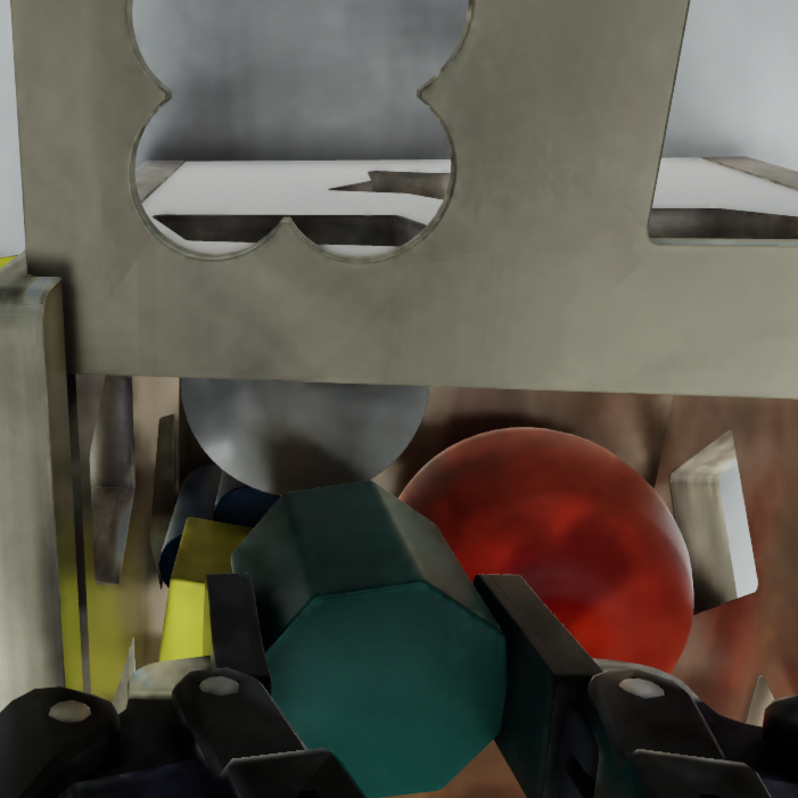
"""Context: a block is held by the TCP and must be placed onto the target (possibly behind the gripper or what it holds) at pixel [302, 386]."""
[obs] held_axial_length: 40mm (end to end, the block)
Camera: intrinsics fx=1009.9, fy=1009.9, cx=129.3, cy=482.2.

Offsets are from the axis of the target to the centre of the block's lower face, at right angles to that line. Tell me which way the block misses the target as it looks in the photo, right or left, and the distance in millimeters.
Right, 7 millimeters
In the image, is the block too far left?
No
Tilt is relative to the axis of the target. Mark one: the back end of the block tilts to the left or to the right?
right
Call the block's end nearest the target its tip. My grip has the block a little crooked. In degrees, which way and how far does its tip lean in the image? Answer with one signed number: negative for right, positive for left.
8°
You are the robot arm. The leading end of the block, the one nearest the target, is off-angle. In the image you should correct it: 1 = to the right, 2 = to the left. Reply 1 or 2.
1
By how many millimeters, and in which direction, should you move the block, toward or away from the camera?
27 mm toward the camera
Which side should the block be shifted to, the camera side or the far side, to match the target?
The camera side, 27 mm.
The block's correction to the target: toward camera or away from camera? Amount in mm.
Toward camera, 27 mm.
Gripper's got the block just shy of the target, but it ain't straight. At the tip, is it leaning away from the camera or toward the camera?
Away
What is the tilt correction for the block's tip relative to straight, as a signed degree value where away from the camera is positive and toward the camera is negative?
-2°
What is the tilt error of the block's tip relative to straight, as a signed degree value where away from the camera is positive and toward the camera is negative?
+2°
